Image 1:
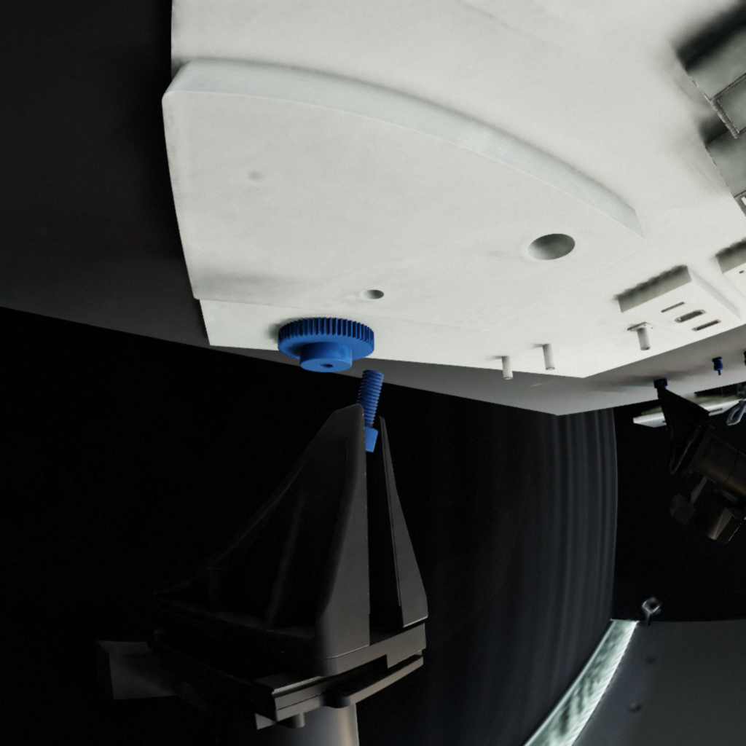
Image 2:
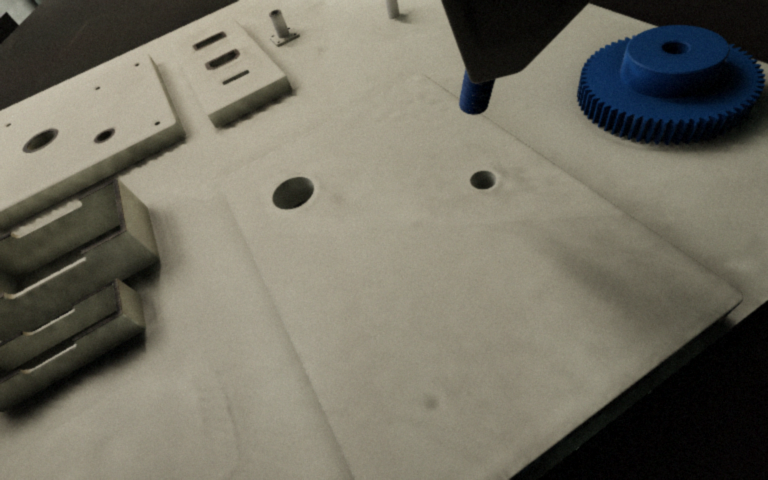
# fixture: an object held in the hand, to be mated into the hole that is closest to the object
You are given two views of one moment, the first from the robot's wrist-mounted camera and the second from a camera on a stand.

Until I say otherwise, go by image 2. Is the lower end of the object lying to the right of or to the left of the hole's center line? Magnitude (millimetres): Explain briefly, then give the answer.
Leading end at (473, 104), hole at (483, 179)
Gap along the axis ≈ 34.6 mm
Pushed straight in, it lands at (476, 188)
Its miss has a component of 7.1 px to the left
Scale that way ≈ 2.92 px/mm
Offset = 7.1 / 2.92 = 2.4 mm
So: left, 2.4 mm
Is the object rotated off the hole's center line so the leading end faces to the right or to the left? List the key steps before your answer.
Leading end at (473, 104)
10 mm back along its center line: (480, 74)
If it were straight, that would be at (472, 72)
The difference has a component of 8.0 px to the right
At about 3.96 px/mm, that's 8.0 / 3.96 = 2.0 mm
Its rear end leans asin(2.0 / 10) = 12° that way, so its leading end points to the left
So: left
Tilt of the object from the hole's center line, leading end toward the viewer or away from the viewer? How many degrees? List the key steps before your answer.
Leading end at (473, 104)
10 mm back along its center line: (480, 74)
If it were straight, that would be at (472, 72)
The difference has a component of 2.8 px toward the viewer
At about 2.18 px/mm, that's 2.8 / 2.18 = 1.3 mm
Its rear end leans asin(1.3 / 10) = 7° that way, so its leading end points away from the viewer
So: away, 7 degrees
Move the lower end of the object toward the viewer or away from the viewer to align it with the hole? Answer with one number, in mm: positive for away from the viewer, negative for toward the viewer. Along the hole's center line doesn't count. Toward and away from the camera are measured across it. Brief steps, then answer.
Image 2: leading end at (473, 104), hole at (483, 179)
Image 1: leading end at (373, 373), hole at (372, 294)
Let g be the gap along the axis, d the offset away from image 2's camera, and s the offset to the right in image 2
s ≈ -2.4 mm
In image 2 it looks 21.1 mm out along the axis: 0.7 g + 0.72 d + 0.01 s = 21.1
In image 1 it looks 29.0 mm out along the axis: 0.9 g + 0.37 d + 0.23 s = 29.0
Solving: g = 34.6 mm, d = -4.3 mm
So: 4.3
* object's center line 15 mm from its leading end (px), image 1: (364, 412)
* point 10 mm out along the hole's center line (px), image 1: (373, 317)
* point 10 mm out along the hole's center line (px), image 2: (483, 158)
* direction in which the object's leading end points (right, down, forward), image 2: [0.02, 0.47, 0.88]
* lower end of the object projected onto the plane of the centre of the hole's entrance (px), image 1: (372, 289)
